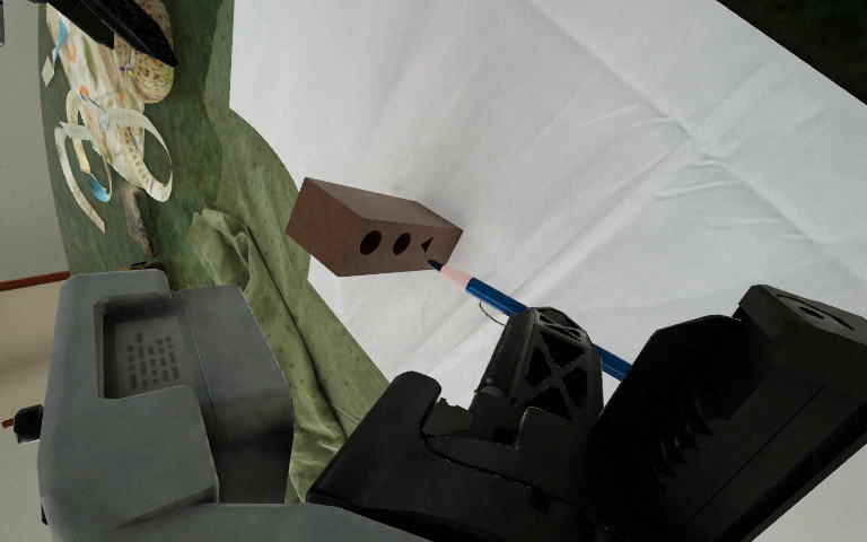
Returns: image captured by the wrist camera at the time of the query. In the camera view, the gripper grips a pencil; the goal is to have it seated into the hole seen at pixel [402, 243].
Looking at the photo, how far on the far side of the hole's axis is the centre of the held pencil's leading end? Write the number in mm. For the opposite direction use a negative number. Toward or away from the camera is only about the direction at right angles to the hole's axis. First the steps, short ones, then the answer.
Leading end at [427, 260], hole at [402, 243]
Gap along the axis ≈ 10.5 mm
Pushed straight in, it lands at [410, 248]
Its miss has a component of 9.3 px away from the camera
Scale that way ≈ 1.16 px/mm
Offset = 9.3 / 1.16 = 8.0 mm
Answer: 8.0
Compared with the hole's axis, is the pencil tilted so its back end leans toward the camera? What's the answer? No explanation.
No
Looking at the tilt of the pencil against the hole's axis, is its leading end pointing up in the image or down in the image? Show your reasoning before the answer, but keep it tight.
Leading end at [427, 260]
50 mm back along its center line: [533, 320]
If it were straight, that would be at [527, 330]
The difference has a component of 11.7 px up in the image
At about 2.67 px/mm, that's 11.7 / 2.67 = 4.4 mm
Its back end leans asin(4.4 / 50) = 5° that way, so its leading end points down in the image
Answer: Down
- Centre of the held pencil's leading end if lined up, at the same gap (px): [420, 256]
